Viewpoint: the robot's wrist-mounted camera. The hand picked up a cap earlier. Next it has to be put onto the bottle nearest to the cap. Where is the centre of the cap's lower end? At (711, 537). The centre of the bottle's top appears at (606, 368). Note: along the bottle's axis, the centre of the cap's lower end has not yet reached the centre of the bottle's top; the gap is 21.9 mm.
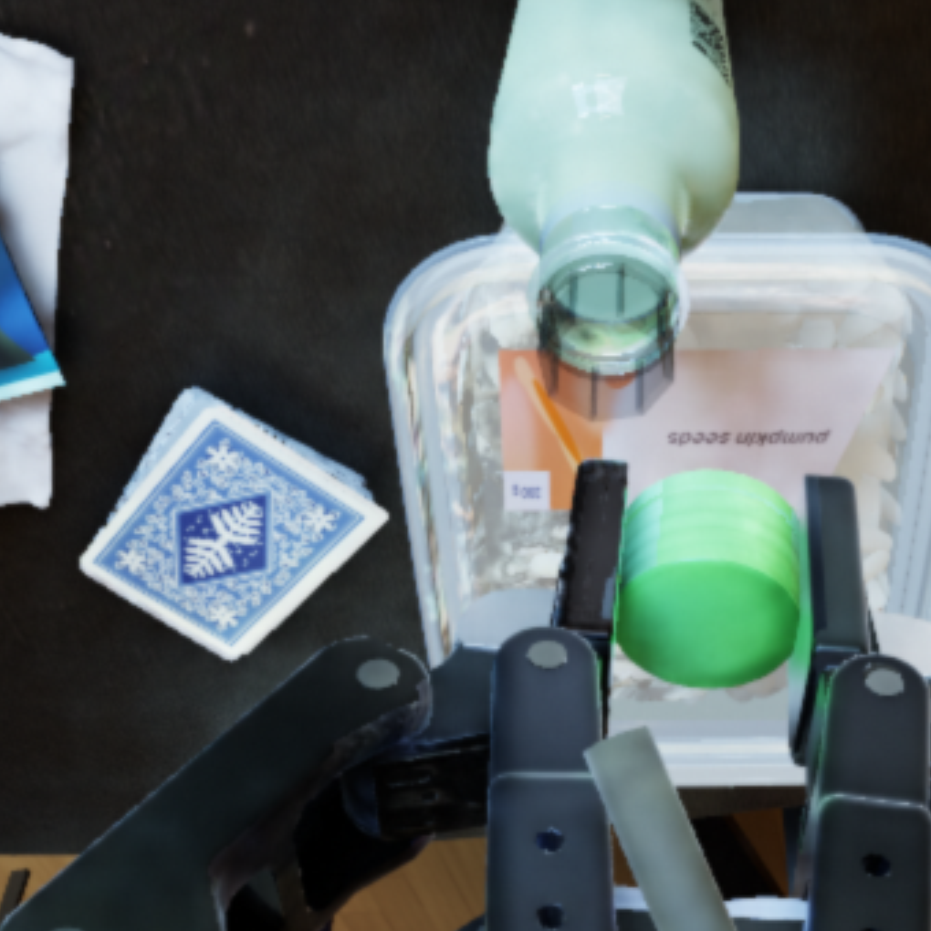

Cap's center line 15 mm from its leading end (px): (706, 614)
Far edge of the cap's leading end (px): (710, 601)
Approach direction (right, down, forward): [-0.01, -0.57, 0.82]
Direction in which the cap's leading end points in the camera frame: [0.06, -0.58, 0.81]
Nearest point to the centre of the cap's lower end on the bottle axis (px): (603, 463)
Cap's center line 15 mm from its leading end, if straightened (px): (715, 613)
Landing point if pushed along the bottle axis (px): (705, 440)
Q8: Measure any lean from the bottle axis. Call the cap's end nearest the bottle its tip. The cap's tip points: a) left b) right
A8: b
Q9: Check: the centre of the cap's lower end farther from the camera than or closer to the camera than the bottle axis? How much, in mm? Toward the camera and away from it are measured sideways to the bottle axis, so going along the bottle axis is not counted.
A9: Farther, 14.0 mm
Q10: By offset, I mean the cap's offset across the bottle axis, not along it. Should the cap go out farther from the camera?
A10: No
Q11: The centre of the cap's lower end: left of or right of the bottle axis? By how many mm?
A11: Right, 14.7 mm
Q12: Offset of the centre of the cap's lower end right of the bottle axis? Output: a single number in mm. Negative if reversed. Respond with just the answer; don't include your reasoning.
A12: 14.7
